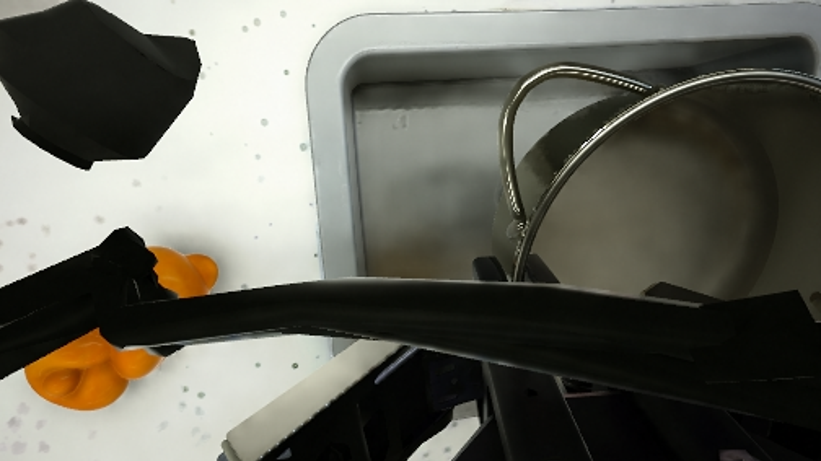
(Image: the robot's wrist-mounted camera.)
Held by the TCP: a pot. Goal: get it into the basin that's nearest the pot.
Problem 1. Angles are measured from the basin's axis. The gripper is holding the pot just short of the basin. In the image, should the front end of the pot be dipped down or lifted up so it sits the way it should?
down
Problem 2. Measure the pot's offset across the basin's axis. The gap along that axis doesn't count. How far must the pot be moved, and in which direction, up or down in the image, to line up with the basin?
1.4 mm down
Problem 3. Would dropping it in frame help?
Yes
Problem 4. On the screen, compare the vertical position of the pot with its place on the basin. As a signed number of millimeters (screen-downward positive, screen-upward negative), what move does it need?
+1.4 mm
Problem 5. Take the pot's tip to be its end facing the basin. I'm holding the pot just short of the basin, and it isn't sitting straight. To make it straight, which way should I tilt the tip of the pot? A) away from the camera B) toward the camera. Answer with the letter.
B
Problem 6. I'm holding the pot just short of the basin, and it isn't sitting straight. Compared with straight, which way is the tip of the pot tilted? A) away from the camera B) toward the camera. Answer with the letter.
A
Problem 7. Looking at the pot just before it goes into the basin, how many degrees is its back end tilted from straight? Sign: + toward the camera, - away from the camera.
+5.6°
